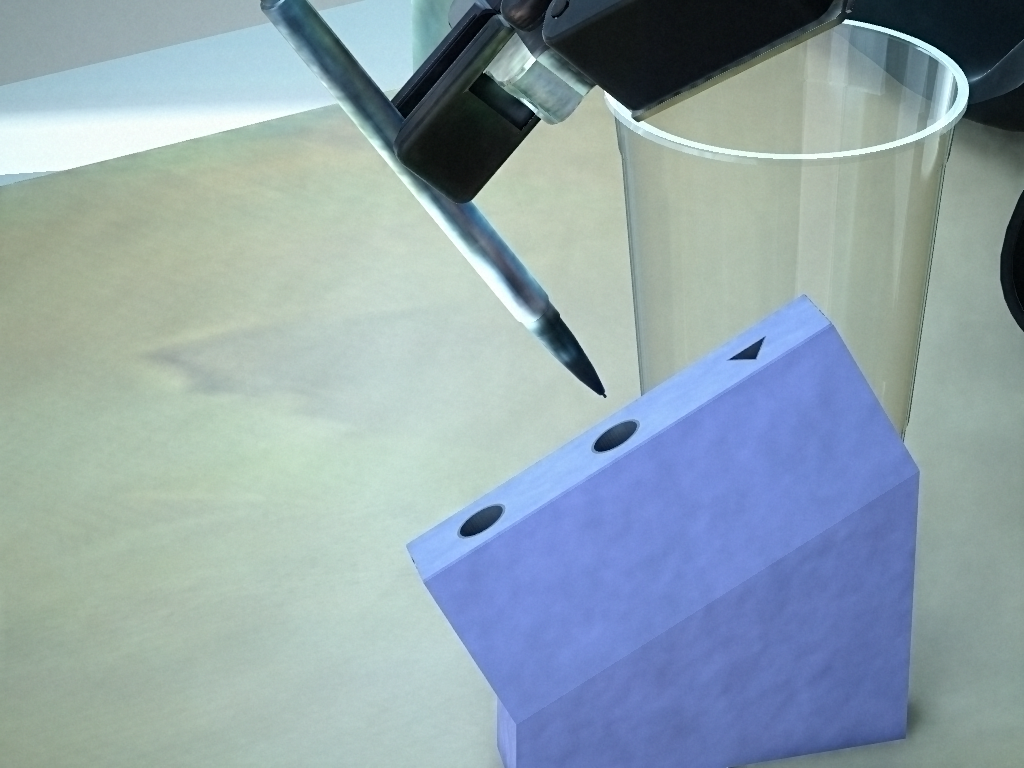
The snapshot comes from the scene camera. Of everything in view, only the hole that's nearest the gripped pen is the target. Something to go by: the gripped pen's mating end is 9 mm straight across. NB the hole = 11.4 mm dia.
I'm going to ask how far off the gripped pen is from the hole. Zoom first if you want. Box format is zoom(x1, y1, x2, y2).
zoom(490, 290, 760, 560)
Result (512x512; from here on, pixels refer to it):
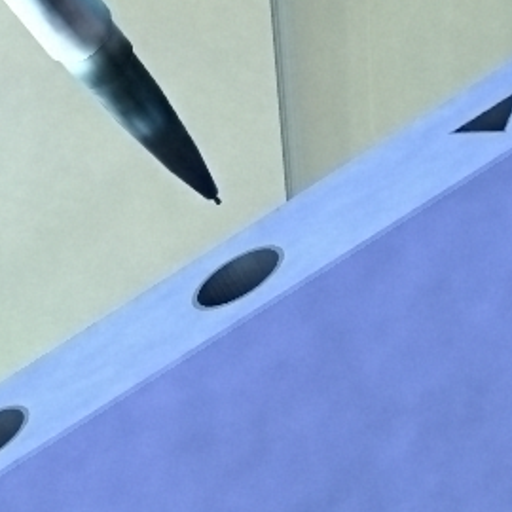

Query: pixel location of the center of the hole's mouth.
(237, 277)

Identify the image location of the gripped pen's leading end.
(219, 202)

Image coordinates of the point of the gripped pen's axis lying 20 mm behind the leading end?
(128, 91)

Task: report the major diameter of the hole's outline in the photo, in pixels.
94 px

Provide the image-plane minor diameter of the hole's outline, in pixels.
35 px

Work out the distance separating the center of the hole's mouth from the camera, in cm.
87.8 cm

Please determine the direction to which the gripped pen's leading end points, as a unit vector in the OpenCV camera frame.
[0.54, 0.65, 0.54]

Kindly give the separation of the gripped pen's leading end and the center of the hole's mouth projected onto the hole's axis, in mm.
11 mm

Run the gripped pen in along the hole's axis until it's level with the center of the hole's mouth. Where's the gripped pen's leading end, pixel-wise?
(262, 273)

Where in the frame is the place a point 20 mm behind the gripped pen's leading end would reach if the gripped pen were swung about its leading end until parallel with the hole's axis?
(134, 66)

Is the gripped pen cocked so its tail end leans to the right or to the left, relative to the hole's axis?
left

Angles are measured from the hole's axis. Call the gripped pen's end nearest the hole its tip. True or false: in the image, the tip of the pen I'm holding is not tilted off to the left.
True

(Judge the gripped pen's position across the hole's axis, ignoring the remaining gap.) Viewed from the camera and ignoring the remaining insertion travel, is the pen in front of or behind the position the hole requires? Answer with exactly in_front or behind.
in_front

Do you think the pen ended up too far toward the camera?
Yes

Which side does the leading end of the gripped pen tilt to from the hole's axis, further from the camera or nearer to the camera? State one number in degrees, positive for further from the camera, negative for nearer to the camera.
13

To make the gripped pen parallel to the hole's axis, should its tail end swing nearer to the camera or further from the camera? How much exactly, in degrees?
further, 13°
